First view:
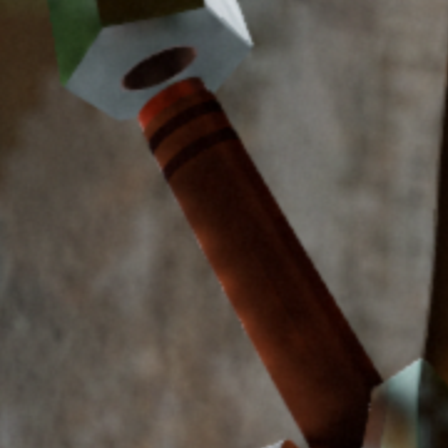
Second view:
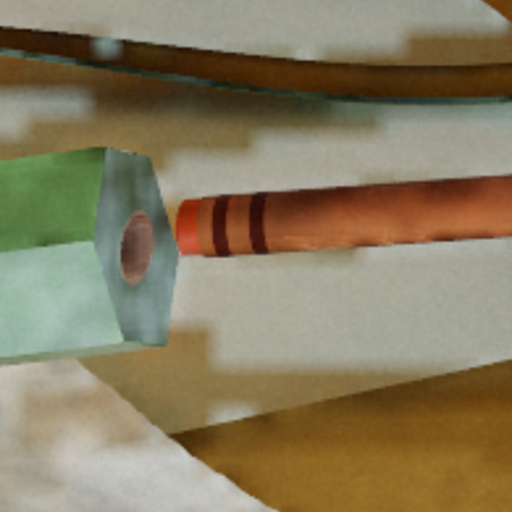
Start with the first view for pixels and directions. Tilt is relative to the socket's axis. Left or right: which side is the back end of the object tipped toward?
Right
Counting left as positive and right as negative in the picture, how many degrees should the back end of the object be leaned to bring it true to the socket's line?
11.5°
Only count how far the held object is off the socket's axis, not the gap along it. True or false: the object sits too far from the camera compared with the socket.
False
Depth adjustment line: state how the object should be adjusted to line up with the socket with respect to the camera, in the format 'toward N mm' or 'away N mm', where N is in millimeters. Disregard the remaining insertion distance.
away 1.7 mm
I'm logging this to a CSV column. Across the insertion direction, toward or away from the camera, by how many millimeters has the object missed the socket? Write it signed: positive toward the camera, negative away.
1.7
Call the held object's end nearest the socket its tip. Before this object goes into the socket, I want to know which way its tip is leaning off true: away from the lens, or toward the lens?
Toward the lens
